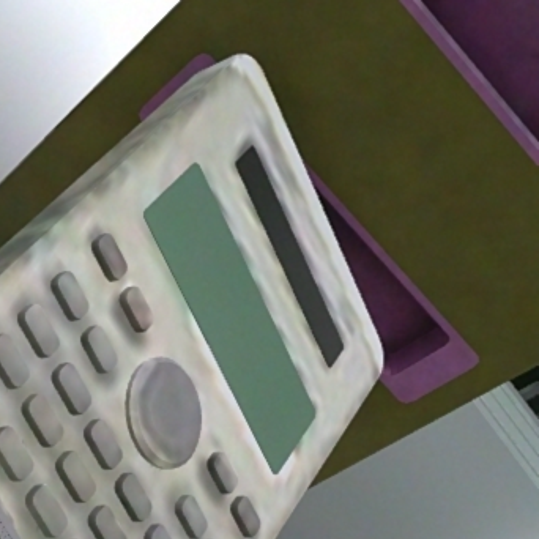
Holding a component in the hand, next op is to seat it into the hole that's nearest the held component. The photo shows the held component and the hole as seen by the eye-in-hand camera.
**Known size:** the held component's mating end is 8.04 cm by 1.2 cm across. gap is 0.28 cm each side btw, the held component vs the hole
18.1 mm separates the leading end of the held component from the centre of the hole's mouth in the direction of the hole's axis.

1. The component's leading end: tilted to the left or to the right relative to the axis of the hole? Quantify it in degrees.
18 degrees right
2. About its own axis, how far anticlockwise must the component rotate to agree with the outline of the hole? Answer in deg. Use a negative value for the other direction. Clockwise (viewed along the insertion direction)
16
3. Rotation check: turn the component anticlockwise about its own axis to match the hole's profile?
yes
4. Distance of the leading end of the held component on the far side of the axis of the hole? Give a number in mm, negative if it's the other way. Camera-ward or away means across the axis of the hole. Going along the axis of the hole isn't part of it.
-12.2
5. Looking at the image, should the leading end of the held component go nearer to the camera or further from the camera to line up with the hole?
further
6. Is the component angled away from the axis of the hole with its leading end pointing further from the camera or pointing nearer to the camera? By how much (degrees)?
8 degrees nearer
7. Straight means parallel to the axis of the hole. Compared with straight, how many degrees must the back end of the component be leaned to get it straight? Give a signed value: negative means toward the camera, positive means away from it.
-8°
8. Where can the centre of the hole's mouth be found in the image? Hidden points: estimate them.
[310, 239]
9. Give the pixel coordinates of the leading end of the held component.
[301, 218]
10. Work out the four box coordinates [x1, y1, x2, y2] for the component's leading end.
[210, 53, 387, 359]
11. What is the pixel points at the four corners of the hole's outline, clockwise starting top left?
[165, 136], [223, 83], [453, 340], [389, 378]
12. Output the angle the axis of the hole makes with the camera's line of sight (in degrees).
22
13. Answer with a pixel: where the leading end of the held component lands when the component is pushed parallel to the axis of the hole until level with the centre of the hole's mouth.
[305, 190]
